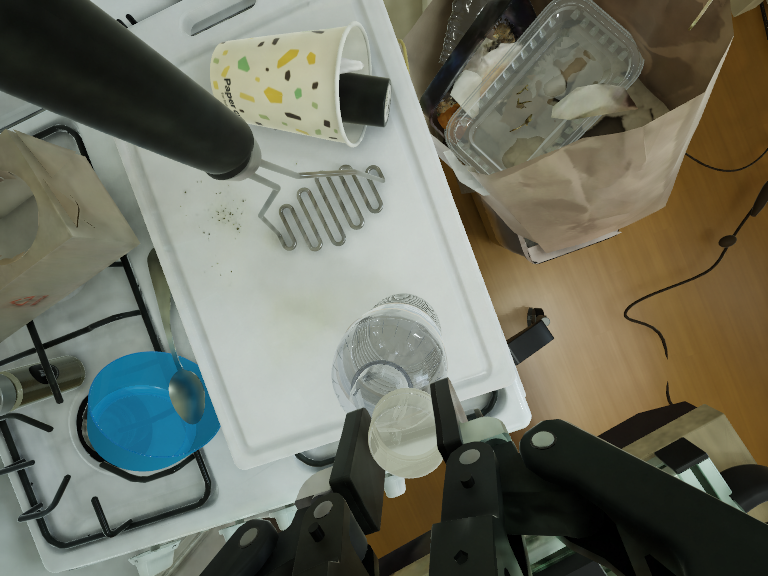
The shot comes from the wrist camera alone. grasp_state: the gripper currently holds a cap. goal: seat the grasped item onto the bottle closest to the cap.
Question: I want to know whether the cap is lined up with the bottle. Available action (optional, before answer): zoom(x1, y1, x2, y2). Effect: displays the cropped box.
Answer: zoom(320, 310, 510, 500)
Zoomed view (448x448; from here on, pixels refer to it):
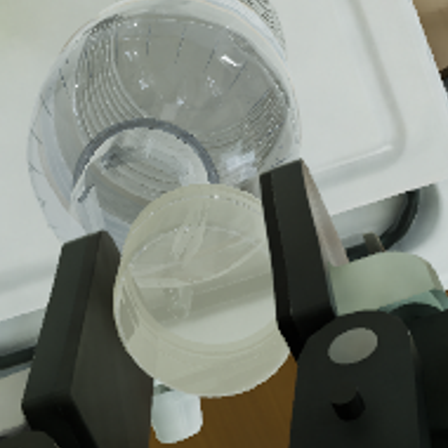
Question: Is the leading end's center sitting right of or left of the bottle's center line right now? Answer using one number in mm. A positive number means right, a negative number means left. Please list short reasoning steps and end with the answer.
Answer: Leading end at (209, 268), bottle at (138, 212)
Gap along the axis ≈ 20.4 mm
Pushed straight on, it lands at (215, 221)
Its miss has a component of 76.9 px right
Scale that way ≈ 5.64 px/mm
Offset = 76.9 / 5.64 = 13.6 mm
=> 13.6
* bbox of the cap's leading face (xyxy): [122, 183, 300, 352]
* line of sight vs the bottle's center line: 21 degrees
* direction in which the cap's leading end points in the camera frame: [0.12, -0.12, 0.99]
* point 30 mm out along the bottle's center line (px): (113, 282)
